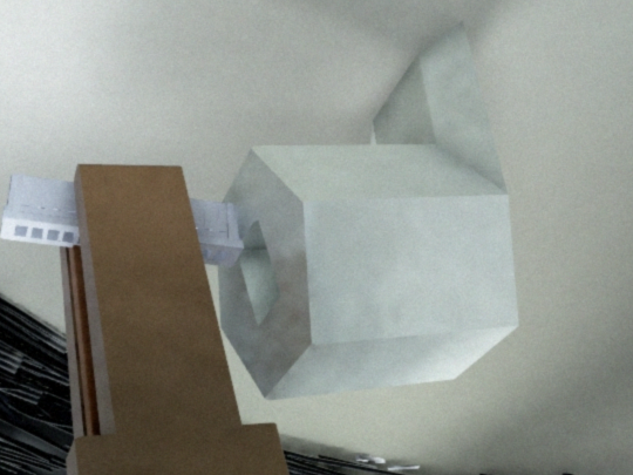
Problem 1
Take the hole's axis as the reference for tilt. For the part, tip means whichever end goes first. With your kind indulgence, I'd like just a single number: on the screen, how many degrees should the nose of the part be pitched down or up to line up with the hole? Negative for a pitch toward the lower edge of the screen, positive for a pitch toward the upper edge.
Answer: +10°

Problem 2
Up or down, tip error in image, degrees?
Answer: Down 10°

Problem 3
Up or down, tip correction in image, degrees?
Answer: Up 10°

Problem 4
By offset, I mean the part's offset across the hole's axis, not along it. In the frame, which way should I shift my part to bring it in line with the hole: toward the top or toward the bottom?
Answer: bottom

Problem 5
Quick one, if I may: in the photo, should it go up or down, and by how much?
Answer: Down, 5.0 mm

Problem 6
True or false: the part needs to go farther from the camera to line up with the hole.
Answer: False

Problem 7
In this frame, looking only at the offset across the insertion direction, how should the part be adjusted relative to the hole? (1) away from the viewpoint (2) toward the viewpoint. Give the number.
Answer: 2

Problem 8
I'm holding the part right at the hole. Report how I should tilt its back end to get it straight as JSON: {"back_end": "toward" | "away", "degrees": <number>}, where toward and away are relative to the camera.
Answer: {"back_end": "toward", "degrees": 7}

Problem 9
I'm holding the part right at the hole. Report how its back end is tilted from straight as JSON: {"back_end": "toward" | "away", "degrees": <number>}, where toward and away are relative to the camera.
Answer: {"back_end": "away", "degrees": 7}
